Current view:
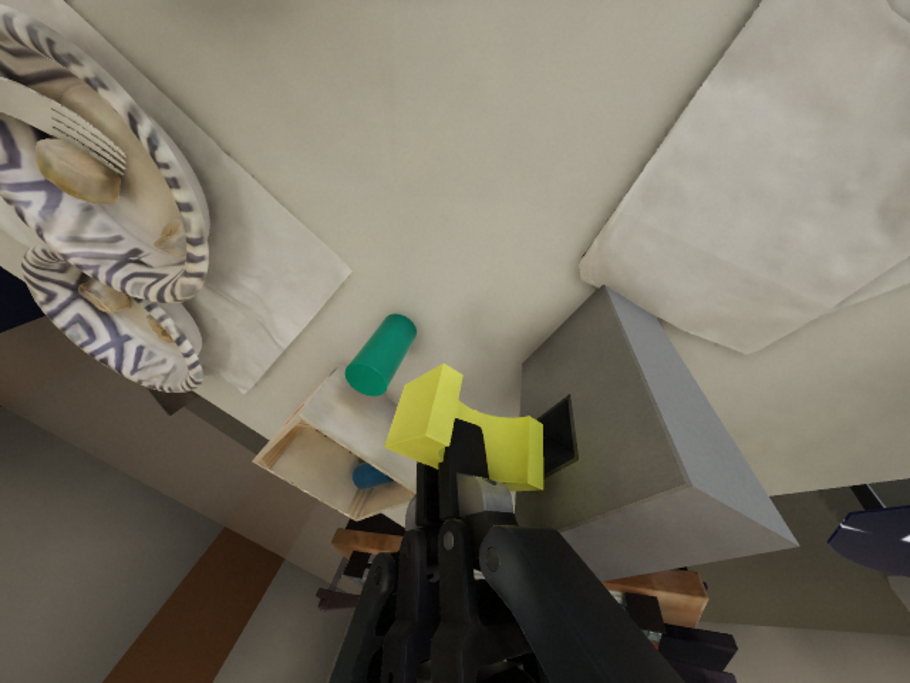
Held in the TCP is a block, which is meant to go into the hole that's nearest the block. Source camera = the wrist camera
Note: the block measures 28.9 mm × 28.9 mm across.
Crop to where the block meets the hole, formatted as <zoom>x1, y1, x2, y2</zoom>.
<zoom>310, 350, 610, 650</zoom>
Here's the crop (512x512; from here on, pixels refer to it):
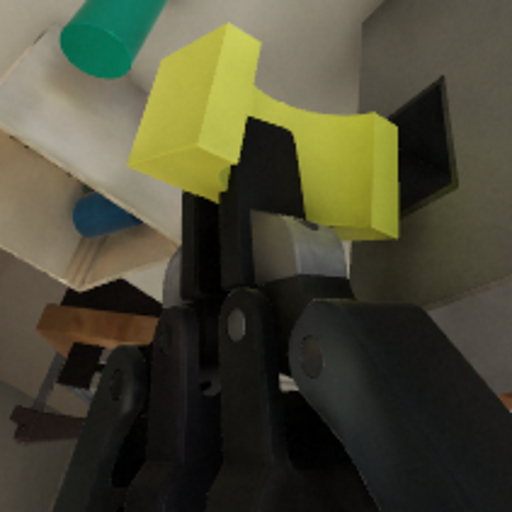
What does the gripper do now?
Tilt the block's rear end 18° away from the camera, pivoting on its leading end. Turn it 11° counterclockwise, as seen from its rear end. Move the block 1.40 cm up in the image and 0.16 cm away from the camera. Then guide it straight in.
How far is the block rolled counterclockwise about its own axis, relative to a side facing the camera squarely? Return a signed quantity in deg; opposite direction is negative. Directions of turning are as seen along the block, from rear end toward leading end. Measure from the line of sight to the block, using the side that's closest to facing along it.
26
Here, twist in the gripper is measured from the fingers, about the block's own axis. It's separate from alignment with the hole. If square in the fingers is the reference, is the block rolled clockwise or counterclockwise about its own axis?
Clockwise
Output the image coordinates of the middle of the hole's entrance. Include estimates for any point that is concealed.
(405, 154)
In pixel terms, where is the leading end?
(354, 184)
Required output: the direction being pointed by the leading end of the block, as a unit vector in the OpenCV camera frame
[0.76, 0.51, 0.42]
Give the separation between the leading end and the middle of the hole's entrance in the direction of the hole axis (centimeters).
1.14
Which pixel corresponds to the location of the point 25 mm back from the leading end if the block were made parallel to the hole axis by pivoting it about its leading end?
(277, 144)
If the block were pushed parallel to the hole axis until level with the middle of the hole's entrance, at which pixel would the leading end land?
(388, 202)
